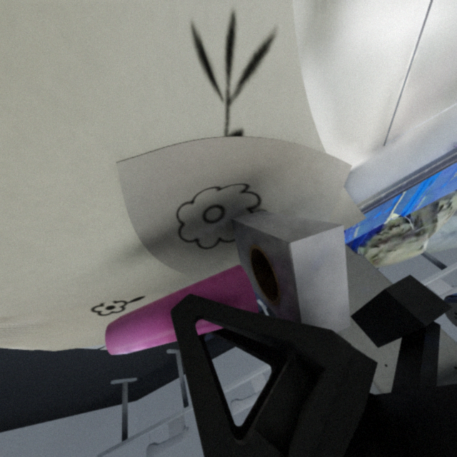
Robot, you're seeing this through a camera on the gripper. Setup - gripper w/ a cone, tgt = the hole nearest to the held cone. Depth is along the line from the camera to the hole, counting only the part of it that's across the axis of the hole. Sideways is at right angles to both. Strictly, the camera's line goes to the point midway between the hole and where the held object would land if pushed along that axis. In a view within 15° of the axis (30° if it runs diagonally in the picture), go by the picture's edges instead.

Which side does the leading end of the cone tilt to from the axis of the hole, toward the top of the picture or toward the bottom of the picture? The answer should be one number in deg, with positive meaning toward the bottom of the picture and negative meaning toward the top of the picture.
1
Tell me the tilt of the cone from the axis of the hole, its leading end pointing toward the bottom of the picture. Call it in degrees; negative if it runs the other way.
1
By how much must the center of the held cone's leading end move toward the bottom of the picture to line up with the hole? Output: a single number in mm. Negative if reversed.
-6
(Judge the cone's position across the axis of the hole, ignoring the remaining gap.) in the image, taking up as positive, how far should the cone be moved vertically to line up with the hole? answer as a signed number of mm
+6 mm
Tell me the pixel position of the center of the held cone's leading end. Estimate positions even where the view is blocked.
(246, 290)
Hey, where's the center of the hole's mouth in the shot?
(262, 274)
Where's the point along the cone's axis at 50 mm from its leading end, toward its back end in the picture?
(172, 316)
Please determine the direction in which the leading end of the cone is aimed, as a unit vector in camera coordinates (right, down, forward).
[0.94, -0.25, 0.23]
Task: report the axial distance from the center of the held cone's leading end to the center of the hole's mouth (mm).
16 mm
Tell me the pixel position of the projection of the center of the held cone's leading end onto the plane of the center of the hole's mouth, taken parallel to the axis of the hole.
(266, 282)
